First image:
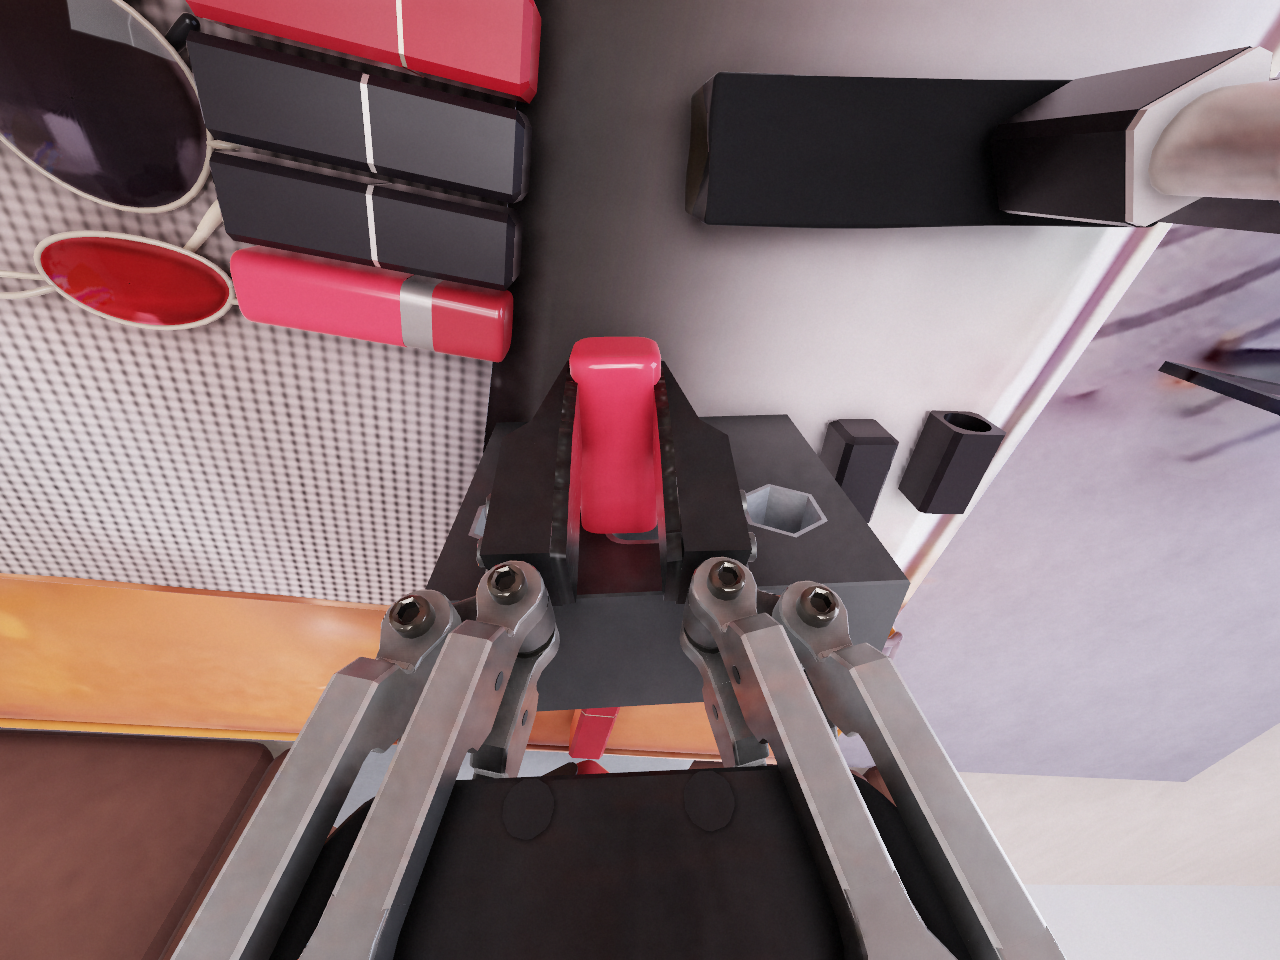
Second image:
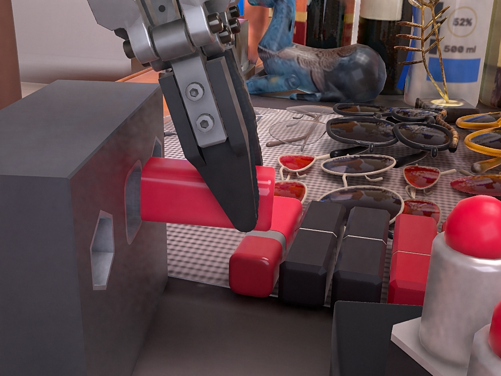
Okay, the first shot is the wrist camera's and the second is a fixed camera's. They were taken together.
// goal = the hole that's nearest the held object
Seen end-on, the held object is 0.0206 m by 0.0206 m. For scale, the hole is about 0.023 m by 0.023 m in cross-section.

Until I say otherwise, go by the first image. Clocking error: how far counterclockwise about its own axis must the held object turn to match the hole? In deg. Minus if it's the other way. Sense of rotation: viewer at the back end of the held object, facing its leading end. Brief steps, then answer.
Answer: Across its leading end, its midline runs from (582, 511) to (656, 510)
Matched to the hole, that would run from (582, 512) to (656, 509)
So it's rolled about 2° clockwise
Final answer: 2

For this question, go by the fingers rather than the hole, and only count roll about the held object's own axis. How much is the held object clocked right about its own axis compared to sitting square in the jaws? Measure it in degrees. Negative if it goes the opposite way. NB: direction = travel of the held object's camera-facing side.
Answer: -1

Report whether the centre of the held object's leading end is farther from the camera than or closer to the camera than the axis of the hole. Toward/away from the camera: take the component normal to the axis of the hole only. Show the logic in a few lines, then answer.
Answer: The first image: leading end at (619, 510), hole at (649, 513)
The second image: leading end at (147, 188), hole at (134, 201)
Let g be the gap along the axis, d the offset away from the first image's camera, and s the offset to the right in the first image
s ≈ -8.4 mm
In the first image it looks 0.6 mm out along the axis: 0.8 g + 0.6 d + 0.02 s = 0.6
In the second image it looks -4.9 mm across the axis (down is positive): 0.94 d + 0.35 s = -4.9
Solving: g = 2.5 mm, d = -2.1 mm
Final answer: Closer

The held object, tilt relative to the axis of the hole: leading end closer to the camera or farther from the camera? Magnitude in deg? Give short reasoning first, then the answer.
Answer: If it were straight, the held object would be seen about 53° from end-on
It's seen about 56° from end-on
Its back end leans 56 - 53 = 3° farther from the camera, so its leading end points closer to the camera
Final answer: Closer, 3 degrees
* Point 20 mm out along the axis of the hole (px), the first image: (650, 452)
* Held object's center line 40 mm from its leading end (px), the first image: (616, 371)
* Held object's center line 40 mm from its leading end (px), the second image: (256, 197)
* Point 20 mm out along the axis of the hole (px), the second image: (191, 203)
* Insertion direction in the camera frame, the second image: [-1.00, -0.04, 0.05]
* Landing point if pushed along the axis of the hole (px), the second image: (139, 187)
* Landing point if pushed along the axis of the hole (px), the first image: (619, 518)
